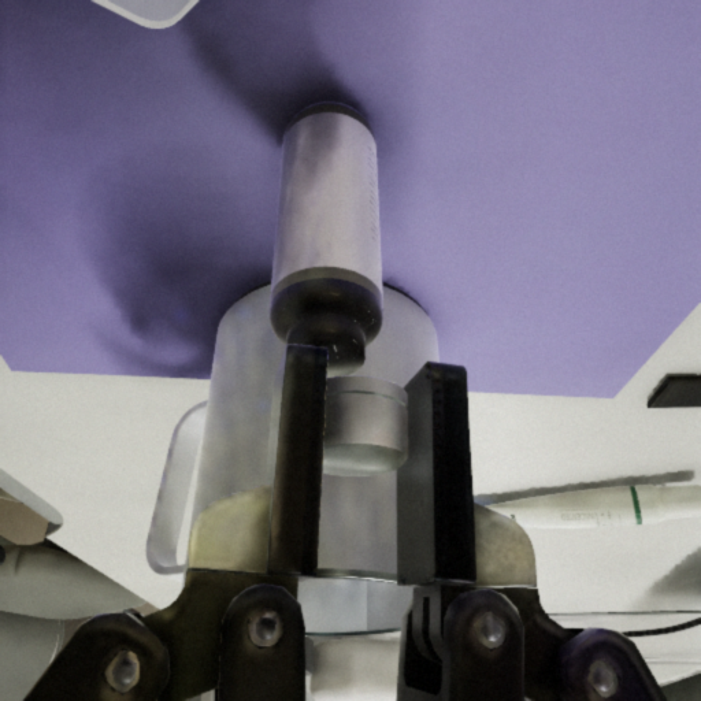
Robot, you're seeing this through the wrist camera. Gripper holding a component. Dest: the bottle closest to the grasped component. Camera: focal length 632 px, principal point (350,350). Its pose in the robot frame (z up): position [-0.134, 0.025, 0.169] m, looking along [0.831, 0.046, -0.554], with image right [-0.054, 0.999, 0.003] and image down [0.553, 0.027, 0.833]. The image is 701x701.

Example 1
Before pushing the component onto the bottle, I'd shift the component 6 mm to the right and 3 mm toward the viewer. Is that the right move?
No. That move goes the wrong way. Tilt the component's tail end 6.3° toward the viewer, pivoting on its leading end. Shift the component 6 mm to the left and 3 mm toward the viewer. Then slide it straight on.

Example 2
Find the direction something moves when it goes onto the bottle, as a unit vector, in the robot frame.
[0.00, 0.00, -1.00]

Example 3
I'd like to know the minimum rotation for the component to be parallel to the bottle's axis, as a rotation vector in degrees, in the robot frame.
[0, -6, 0]

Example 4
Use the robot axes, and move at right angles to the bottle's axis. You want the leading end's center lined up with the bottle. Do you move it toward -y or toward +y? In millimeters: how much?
6 mm -y

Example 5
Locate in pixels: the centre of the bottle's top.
(325,358)

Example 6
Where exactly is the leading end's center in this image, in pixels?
(354,397)

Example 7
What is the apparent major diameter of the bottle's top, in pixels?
80

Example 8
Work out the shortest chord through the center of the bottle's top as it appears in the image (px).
43

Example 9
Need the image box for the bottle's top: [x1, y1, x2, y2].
[285, 335, 365, 378]

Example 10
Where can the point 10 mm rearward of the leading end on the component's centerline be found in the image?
(354,444)

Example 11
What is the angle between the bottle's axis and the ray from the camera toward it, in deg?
57.1

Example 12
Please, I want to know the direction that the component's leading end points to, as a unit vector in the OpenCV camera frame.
[0.01, -0.89, 0.46]

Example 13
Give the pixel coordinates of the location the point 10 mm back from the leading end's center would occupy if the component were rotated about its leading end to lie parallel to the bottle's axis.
(354,442)

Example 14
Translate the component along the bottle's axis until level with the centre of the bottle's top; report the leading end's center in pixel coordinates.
(354,367)
